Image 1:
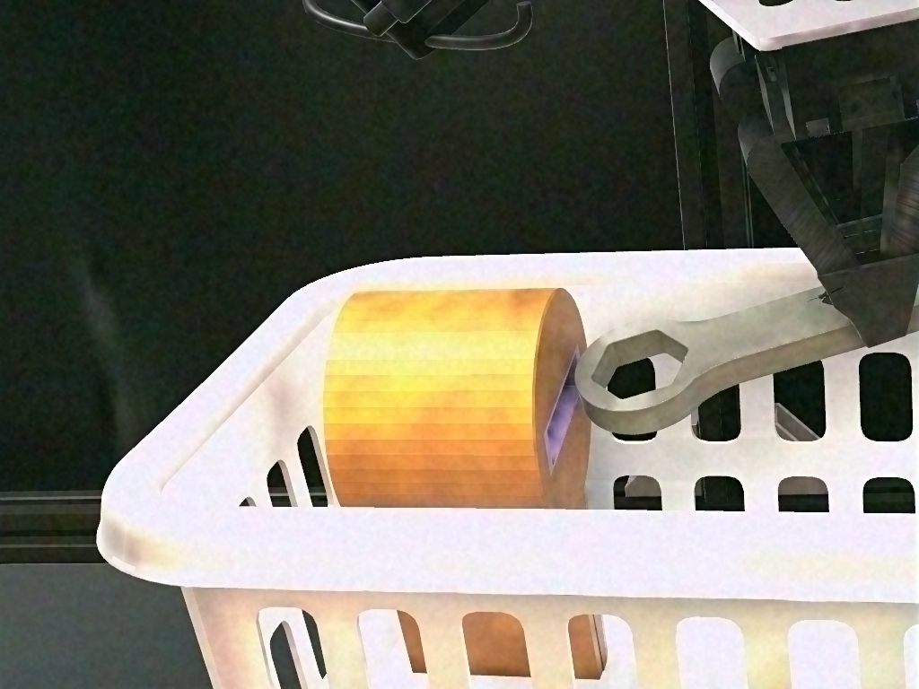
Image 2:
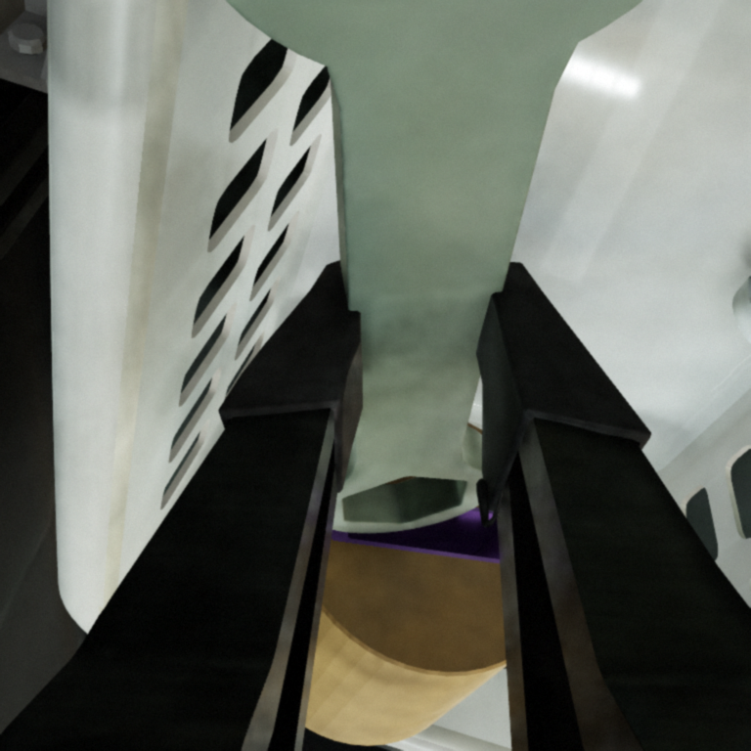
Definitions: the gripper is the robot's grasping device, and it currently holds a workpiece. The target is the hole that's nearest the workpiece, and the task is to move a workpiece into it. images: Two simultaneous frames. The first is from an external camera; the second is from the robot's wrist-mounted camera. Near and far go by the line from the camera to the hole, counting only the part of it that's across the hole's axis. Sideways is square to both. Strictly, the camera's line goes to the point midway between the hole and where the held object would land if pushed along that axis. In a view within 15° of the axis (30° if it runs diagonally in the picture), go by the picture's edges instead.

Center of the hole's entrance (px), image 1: [564, 407]
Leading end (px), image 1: [579, 394]
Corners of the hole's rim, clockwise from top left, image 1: [575, 352], [580, 386], [553, 465], [547, 430]
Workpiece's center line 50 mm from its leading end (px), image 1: [754, 342]
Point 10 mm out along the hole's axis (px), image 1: [600, 407]
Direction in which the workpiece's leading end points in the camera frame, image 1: [-0.95, 0.28, 0.13]
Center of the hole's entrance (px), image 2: [431, 526]
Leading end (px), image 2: [396, 511]
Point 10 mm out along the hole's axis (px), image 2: [447, 506]
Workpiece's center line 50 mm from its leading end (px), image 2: [407, 412]
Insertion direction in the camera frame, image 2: [-0.29, 0.58, 0.76]
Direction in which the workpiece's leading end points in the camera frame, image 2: [-0.02, 0.47, 0.88]
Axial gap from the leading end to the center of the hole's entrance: 2.1 mm
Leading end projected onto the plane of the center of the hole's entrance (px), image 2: [393, 515]
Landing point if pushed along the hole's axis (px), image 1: [571, 394]
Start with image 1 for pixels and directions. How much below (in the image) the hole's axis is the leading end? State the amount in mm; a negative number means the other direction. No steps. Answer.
-3.7
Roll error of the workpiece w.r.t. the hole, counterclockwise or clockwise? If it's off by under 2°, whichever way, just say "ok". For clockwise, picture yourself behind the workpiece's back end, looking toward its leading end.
Counterclockwise
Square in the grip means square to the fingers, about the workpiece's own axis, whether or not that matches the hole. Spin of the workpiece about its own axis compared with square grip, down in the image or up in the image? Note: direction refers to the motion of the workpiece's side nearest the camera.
Down
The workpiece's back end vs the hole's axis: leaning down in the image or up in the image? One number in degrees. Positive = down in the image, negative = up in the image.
-16
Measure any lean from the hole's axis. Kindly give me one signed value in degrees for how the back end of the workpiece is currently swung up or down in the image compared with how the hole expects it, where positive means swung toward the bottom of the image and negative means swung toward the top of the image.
-16°
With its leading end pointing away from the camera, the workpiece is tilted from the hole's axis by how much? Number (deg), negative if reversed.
-8
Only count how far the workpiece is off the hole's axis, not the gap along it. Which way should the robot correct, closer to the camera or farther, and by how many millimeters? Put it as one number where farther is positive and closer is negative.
-8.3 mm
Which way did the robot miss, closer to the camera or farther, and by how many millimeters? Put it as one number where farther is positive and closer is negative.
+8.3 mm
